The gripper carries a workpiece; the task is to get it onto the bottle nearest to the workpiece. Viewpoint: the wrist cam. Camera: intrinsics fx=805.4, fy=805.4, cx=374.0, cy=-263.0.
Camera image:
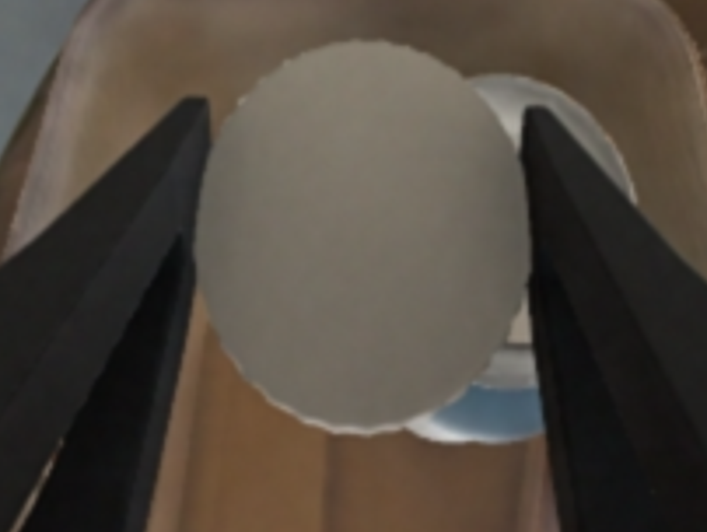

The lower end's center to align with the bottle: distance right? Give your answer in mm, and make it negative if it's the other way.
+20.5
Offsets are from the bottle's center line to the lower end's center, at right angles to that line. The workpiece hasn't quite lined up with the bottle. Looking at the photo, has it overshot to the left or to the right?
It has overshot to the left.
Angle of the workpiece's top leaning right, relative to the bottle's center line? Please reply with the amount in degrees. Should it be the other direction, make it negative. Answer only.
0
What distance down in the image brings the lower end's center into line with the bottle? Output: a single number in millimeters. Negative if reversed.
-4.1
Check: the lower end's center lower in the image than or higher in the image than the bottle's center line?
Lower
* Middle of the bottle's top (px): (512, 200)
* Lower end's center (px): (363, 231)
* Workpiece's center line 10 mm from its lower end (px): (363, 213)
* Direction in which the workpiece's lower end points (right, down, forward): [-0.01, 0.67, 0.74]
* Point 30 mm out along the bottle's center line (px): (547, 134)
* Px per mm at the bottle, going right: 7.2
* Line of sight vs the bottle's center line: 15°
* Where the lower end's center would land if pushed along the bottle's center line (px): (363, 234)
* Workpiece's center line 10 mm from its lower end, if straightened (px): (363, 213)
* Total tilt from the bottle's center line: 0°
